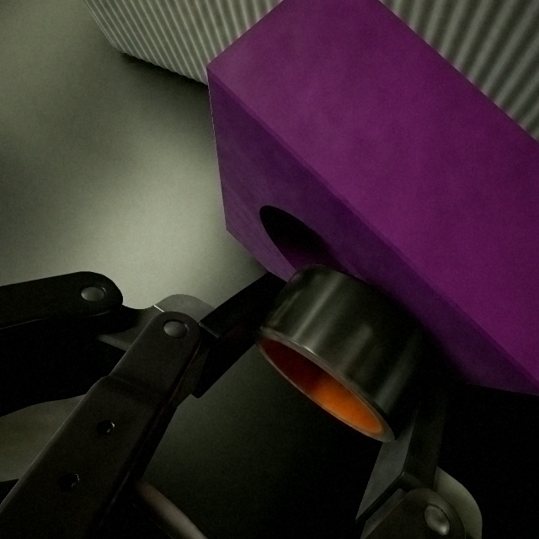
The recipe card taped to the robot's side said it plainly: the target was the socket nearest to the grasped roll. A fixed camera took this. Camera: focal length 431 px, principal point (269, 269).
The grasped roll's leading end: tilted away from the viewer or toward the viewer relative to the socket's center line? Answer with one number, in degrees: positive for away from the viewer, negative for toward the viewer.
9
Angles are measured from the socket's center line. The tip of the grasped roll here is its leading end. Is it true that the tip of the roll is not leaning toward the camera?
Yes
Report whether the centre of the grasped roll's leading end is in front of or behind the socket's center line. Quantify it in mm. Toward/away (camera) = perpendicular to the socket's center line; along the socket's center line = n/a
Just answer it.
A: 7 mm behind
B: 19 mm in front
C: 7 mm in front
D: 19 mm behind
C
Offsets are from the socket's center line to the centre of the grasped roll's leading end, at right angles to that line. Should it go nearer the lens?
No
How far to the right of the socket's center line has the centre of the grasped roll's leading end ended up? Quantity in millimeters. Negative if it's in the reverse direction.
19
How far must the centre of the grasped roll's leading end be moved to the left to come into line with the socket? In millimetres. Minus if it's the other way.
19
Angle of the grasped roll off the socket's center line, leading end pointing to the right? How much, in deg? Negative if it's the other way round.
-6
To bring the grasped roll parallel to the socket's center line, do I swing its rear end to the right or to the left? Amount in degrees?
6 deg left
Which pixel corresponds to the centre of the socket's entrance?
(319, 269)
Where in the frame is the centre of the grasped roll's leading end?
(361, 320)
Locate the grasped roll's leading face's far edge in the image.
(340, 336)
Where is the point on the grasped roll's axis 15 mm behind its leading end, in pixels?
(331, 361)
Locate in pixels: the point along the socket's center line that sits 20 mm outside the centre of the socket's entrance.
(274, 315)
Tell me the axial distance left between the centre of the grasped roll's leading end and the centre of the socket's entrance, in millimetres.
4
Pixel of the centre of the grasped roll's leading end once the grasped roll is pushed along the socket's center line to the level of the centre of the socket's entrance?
(371, 309)
